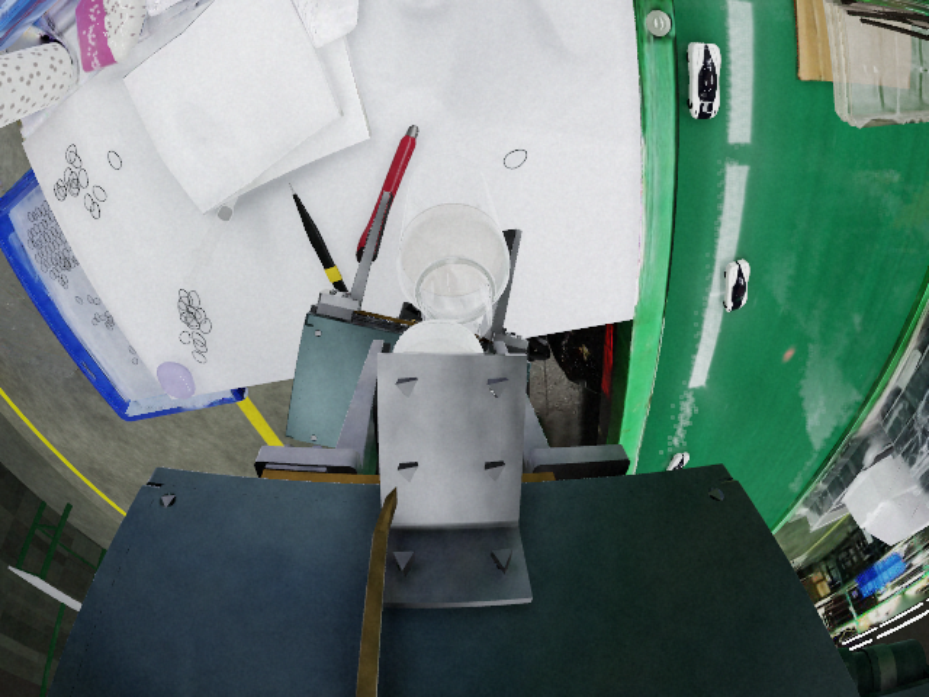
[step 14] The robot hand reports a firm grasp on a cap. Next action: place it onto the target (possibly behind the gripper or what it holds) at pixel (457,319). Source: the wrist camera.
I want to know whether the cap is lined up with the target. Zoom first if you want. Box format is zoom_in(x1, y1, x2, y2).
zoom_in(310, 190, 510, 390)
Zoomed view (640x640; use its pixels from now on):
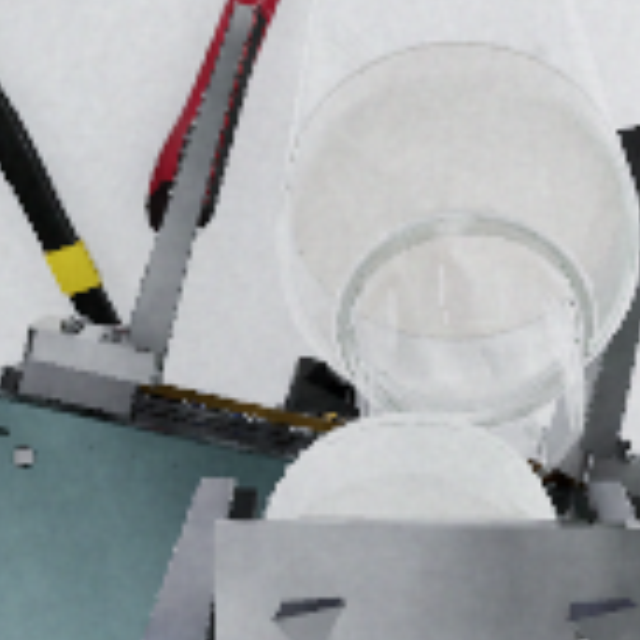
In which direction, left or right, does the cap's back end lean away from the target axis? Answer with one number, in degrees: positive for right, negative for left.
0.9
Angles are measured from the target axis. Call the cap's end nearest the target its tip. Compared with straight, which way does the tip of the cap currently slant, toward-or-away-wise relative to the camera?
Away from the camera
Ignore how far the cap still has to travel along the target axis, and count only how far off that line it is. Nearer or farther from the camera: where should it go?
nearer
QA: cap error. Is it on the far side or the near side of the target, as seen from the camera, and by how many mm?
Far side, 1.8 mm
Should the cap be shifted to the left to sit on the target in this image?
No
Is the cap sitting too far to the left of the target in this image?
Yes
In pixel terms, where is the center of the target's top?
[471, 411]
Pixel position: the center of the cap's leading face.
[409, 544]
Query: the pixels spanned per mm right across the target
7.0
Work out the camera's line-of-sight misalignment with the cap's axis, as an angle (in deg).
29.0
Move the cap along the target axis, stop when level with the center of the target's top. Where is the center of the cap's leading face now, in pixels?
[407, 424]
